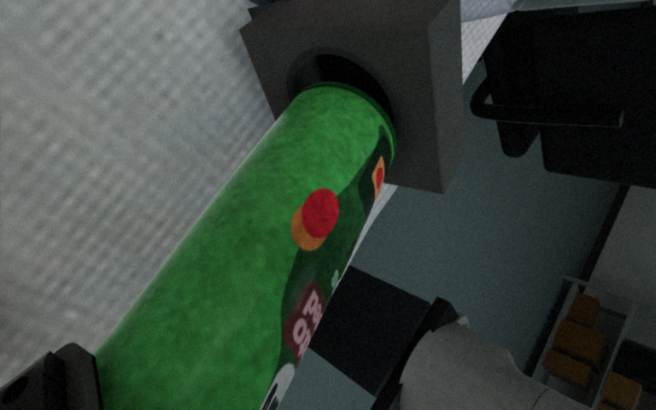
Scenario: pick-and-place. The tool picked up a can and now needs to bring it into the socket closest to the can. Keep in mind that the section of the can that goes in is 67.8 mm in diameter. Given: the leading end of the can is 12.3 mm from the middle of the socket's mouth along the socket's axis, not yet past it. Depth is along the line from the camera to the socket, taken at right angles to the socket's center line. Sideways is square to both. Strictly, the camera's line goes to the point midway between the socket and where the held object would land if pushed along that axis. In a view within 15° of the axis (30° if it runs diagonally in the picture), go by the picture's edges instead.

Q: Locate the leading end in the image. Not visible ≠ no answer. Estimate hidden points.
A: (341,135)

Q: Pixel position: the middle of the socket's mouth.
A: (340,109)

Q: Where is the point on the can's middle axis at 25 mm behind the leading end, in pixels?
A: (324,161)

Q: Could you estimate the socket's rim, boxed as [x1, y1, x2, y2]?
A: [292, 54, 393, 156]

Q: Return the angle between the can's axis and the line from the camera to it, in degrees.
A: 42

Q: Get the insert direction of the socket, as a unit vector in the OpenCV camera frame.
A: [0.50, -0.69, 0.53]

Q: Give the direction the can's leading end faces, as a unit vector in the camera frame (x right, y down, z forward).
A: [0.38, -0.68, 0.63]

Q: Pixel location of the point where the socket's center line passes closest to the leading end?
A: (330,121)

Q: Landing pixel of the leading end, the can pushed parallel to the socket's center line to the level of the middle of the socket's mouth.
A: (351,122)

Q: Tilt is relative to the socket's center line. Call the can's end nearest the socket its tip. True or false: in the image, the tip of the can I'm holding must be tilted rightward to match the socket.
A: True

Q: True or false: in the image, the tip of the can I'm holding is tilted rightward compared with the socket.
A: False

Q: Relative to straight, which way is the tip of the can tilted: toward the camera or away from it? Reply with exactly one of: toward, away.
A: away

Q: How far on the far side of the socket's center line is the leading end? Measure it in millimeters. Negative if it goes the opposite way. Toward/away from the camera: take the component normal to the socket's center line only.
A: +2.5

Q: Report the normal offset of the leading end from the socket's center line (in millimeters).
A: 9.8
